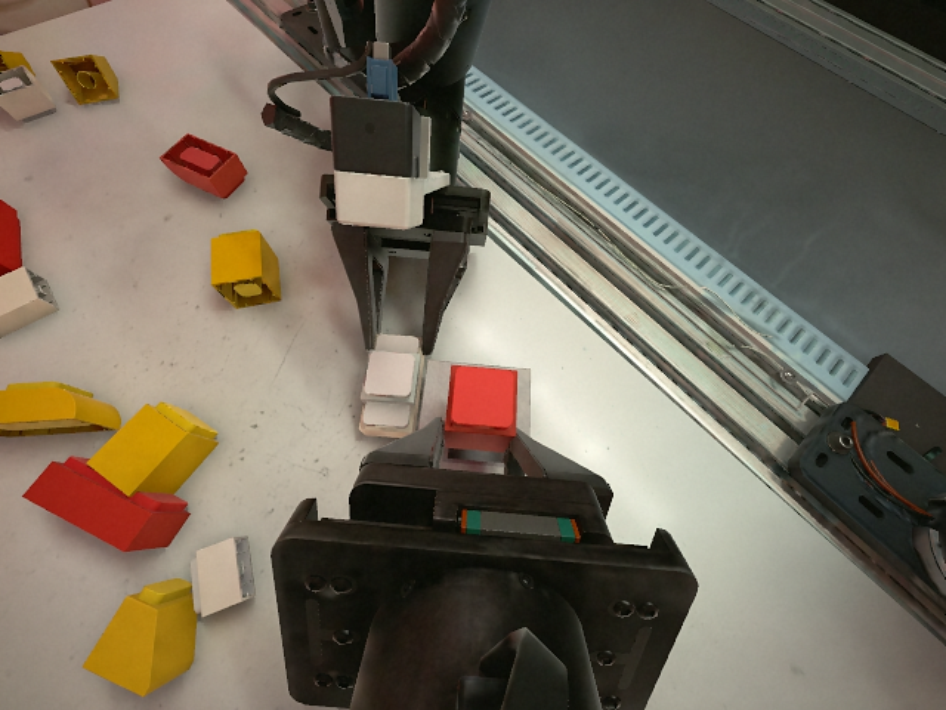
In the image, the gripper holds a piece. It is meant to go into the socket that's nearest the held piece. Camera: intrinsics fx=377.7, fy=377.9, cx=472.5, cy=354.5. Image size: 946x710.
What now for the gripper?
Tilt the piece's rear end 2° down in the image, pivoting on its bottom. Shift the piece 1 mm right and 3 mm down in the image. Then guide it straight in.
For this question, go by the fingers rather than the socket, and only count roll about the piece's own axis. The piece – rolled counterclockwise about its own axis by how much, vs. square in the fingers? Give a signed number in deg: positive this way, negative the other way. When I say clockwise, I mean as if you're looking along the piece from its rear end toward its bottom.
0
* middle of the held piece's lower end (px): (476, 421)
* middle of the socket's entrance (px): (477, 431)
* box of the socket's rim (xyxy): [446, 401, 506, 463]
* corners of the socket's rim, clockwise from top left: (452, 401), (506, 406), (504, 463), (446, 458)
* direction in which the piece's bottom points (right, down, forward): [-0.06, 0.42, 0.91]
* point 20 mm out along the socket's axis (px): (480, 424)
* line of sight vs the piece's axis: 15°
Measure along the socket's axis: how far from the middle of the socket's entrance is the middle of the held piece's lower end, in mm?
Can't tell exactly from nearly end-on: about 0 to 22 mm. A side view would settle it.
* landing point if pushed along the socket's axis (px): (475, 426)
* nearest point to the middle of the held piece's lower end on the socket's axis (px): (479, 426)
